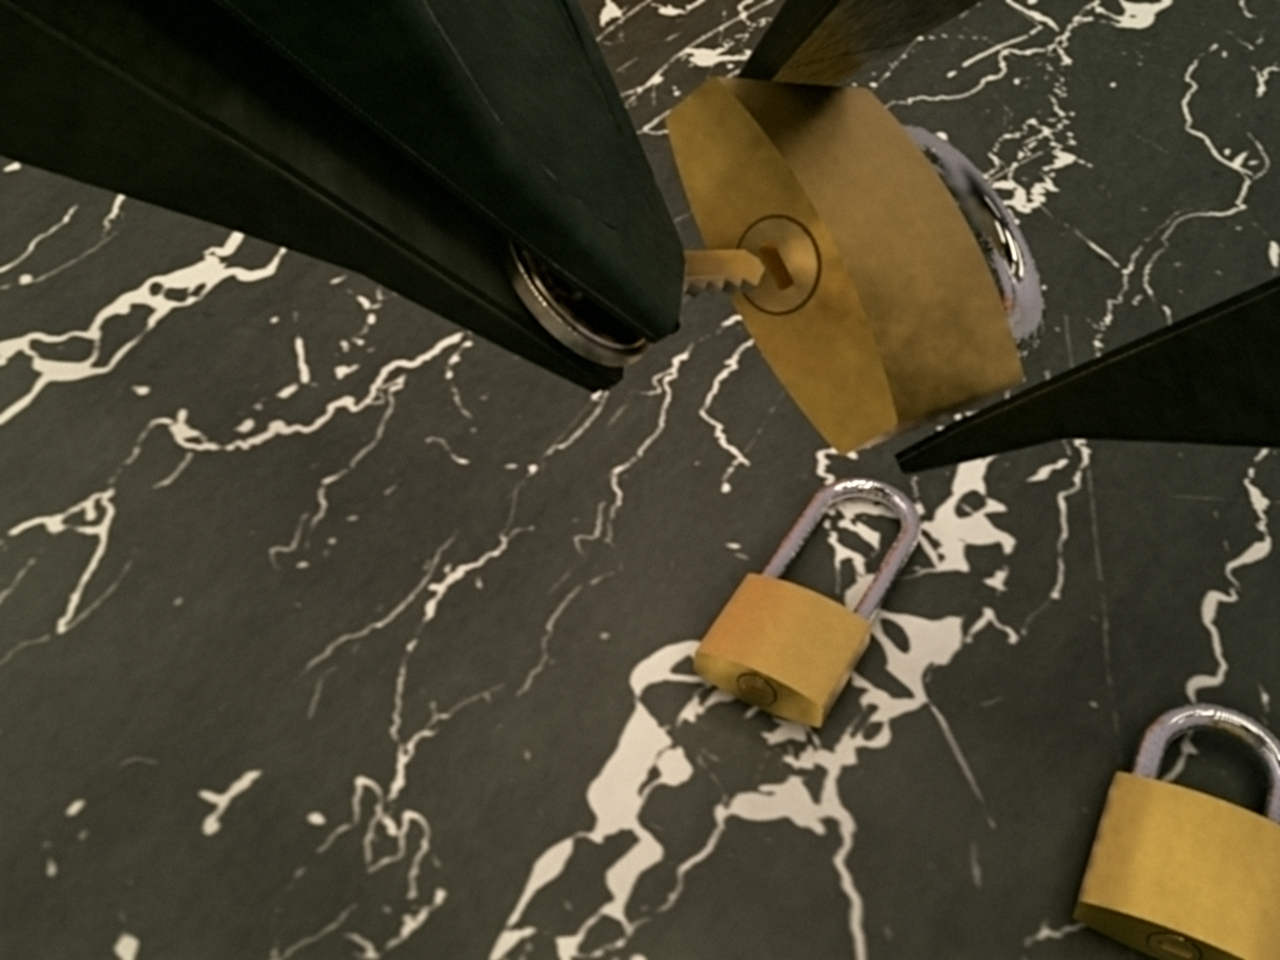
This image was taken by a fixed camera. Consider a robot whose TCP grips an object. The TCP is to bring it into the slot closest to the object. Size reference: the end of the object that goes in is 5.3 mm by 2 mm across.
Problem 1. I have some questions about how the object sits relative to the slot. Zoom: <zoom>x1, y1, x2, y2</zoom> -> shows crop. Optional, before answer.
<zoom>650, 200, 800, 350</zoom>
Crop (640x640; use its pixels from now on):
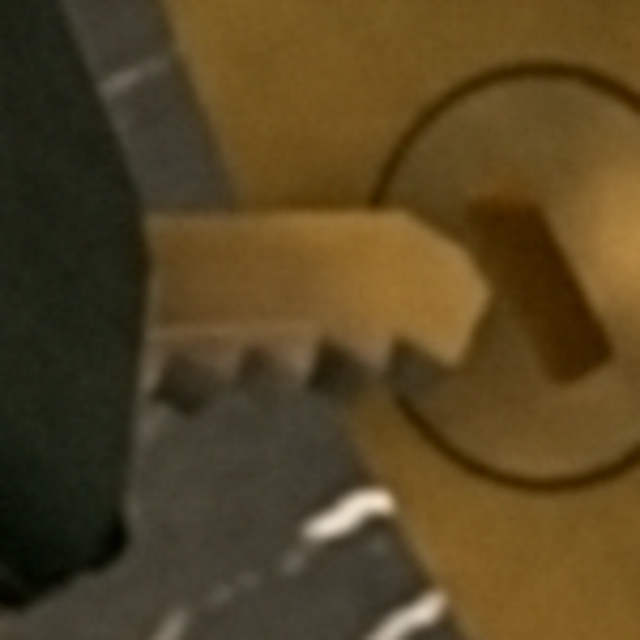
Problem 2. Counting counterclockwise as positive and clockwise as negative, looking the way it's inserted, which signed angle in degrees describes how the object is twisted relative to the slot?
7.7°
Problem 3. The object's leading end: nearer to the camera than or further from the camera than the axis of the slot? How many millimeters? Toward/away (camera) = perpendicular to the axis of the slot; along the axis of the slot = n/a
further, 0.6 mm
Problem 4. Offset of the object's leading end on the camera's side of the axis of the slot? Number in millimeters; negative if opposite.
-0.6
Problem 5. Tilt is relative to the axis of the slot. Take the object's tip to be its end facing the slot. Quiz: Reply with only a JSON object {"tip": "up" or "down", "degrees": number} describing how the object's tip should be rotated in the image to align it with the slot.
{"tip": "up", "degrees": 2.5}
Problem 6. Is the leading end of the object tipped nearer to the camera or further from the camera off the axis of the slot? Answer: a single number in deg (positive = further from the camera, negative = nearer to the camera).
-0.4
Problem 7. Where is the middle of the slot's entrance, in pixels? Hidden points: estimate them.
(538, 279)
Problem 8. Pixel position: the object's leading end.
(453, 285)
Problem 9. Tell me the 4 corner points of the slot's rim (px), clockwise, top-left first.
(454, 204), (516, 159), (622, 354), (559, 398)
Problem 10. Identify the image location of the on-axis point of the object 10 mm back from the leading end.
(249, 296)
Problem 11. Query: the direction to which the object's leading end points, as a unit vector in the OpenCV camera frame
[0.60, -0.15, 0.79]
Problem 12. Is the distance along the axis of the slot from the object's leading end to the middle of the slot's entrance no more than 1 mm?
no
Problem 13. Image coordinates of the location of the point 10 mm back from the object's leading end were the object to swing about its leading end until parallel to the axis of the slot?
(253, 313)
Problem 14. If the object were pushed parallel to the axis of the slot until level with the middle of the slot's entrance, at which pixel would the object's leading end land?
(520, 276)
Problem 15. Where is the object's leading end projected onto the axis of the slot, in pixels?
(471, 288)
